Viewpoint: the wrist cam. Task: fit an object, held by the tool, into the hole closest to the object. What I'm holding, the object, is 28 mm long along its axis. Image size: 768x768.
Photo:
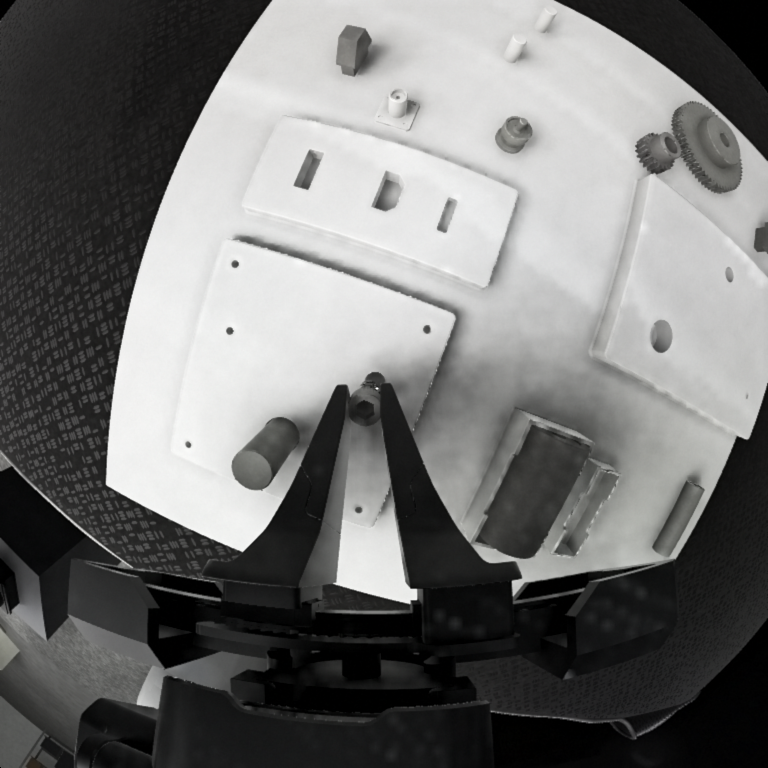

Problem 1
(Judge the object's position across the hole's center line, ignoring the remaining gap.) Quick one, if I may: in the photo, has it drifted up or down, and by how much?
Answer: Down, 2.8 mm
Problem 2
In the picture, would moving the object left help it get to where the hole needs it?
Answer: No
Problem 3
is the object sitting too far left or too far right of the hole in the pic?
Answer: too far left
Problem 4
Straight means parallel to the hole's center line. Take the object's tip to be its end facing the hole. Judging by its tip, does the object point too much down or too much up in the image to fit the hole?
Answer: up
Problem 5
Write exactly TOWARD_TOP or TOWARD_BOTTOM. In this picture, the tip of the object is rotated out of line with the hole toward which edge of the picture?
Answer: TOWARD_TOP
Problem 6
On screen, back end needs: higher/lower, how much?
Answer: Higher, 5°
